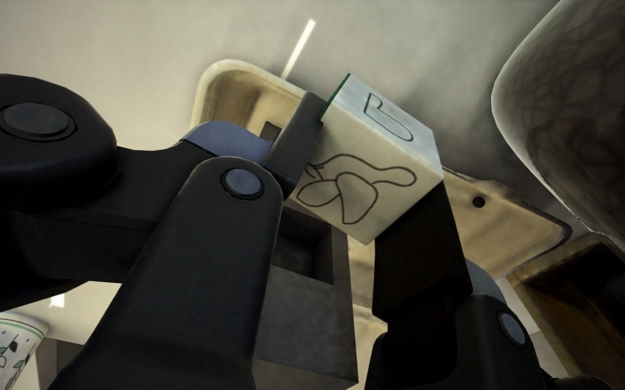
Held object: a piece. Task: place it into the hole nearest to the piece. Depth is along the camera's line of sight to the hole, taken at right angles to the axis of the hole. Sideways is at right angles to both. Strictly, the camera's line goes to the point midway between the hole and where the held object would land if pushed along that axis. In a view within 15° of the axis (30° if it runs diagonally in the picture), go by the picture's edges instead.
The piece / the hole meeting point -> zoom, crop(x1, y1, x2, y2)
crop(180, 60, 450, 330)
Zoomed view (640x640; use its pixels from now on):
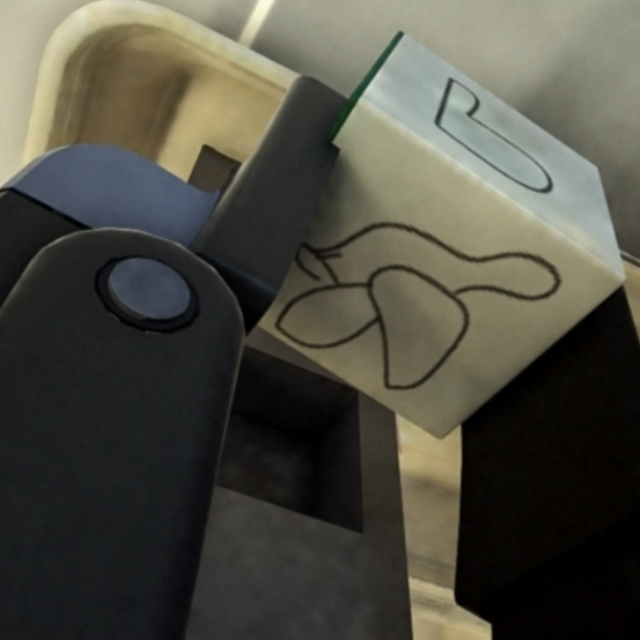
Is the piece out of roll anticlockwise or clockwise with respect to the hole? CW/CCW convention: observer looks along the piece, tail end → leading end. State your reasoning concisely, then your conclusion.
Across its leading end, its midline runs from (260,247) to (452,371)
Matched to the hole, that would run from (253,262) to (451,354)
So it's rolled about 14° clockwise
Final answer: Clockwise
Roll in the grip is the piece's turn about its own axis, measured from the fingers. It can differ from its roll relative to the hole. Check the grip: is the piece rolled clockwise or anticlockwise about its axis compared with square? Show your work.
Across its leading end, its midline runs from (260,247) to (452,371)
Square in the fingers, that would run from (256,252) to (452,364)
So it's rolled about 5° clockwise
Final answer: Clockwise
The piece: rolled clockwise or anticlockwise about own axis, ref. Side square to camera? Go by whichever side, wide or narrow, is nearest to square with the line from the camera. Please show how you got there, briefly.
Across its leading end, its midline runs from (260,247) to (452,371)
Square to the camera, that would run from (267,239) to (448,382)
So it's rolled about 10° anticlockwise
Final answer: Anticlockwise
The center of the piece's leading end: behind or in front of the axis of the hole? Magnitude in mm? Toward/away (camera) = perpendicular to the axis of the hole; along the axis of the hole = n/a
0.4 mm behind
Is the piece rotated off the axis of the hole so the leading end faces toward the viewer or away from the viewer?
Away
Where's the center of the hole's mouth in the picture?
(272,421)
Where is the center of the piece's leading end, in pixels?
(357,310)
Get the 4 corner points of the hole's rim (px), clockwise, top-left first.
(194,324), (359,390), (363,534), (153,464)
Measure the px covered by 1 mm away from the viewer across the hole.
4.4
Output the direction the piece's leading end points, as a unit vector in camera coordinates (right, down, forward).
[-0.48, 0.64, 0.60]
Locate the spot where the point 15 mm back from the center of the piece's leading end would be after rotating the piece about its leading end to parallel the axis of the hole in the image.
(417,227)
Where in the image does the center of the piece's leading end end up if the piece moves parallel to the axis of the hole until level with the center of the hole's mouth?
(276,422)
